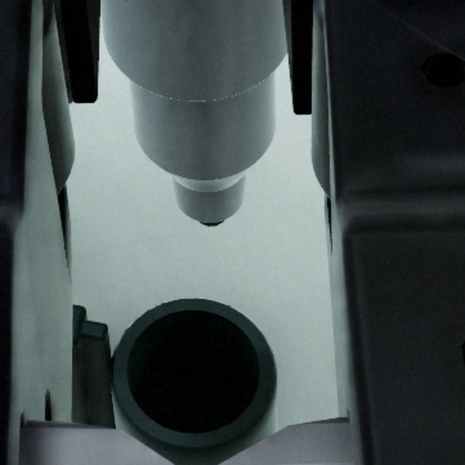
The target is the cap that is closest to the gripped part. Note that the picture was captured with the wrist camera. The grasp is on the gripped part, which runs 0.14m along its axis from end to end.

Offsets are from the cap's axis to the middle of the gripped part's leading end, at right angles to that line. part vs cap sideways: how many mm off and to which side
3.1 mm, right
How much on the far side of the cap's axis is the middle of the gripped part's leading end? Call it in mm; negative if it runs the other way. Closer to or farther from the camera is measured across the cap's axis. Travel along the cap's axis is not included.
6.6
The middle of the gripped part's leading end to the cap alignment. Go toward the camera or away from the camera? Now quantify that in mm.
toward, 6.6 mm
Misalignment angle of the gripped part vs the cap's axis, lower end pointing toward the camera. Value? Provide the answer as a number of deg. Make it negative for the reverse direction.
1
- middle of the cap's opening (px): (193, 370)
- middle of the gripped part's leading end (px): (211, 217)
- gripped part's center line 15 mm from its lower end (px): (205, 126)
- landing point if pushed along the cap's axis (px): (217, 311)
